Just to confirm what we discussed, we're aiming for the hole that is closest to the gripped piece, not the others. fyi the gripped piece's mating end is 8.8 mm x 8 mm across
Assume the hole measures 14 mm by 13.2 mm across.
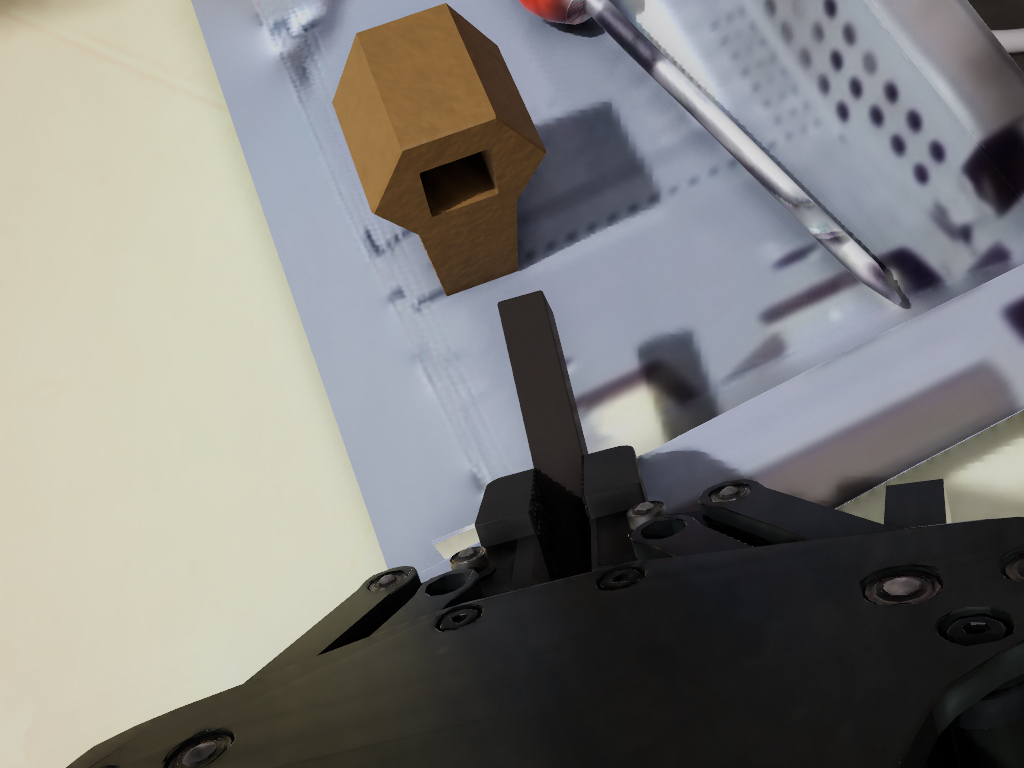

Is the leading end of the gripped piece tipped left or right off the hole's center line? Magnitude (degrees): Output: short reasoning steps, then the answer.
Leading end at (525, 306)
30 mm back along its center line: (562, 477)
If it were straight, that would be at (593, 468)
The difference has a component of 31.3 px left
At about 6.54 px/mm, that's 31.3 / 6.54 = 4.8 mm
Its back end leans asin(4.8 / 30) = 9° that way, so its leading end points right
Answer: right, 9°
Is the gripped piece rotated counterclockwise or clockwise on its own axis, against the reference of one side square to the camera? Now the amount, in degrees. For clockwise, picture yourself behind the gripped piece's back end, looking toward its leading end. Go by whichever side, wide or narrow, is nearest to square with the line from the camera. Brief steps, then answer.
Across its leading end, its midline runs from (503, 312) to (547, 299)
Square to the camera, that would run from (502, 311) to (548, 301)
So it's rolled about 8° counterclockwise
Answer: counterclockwise, 8°
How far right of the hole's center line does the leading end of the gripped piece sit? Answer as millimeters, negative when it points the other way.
2.3
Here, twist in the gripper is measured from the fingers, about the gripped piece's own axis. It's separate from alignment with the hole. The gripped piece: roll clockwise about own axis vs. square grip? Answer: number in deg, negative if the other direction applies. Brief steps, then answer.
Across its leading end, its midline runs from (503, 312) to (547, 299)
Square in the fingers, that would run from (503, 312) to (547, 300)
So it's rolled about 1° counterclockwise
Answer: -1
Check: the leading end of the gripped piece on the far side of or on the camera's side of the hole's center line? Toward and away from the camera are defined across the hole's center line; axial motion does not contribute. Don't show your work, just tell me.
camera's side
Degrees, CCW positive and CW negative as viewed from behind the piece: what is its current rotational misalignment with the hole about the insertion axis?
10°
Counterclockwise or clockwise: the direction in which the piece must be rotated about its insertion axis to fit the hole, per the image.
clockwise
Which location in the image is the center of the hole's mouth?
(460, 183)
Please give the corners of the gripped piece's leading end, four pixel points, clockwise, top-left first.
(496, 301), (542, 288), (553, 310), (509, 323)
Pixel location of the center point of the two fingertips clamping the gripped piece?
(574, 515)
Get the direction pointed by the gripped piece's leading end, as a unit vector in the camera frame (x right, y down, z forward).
[-0.19, -0.90, 0.39]
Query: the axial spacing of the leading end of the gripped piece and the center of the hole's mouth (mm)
28.7 mm
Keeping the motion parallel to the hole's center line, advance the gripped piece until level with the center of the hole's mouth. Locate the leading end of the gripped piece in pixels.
(469, 172)
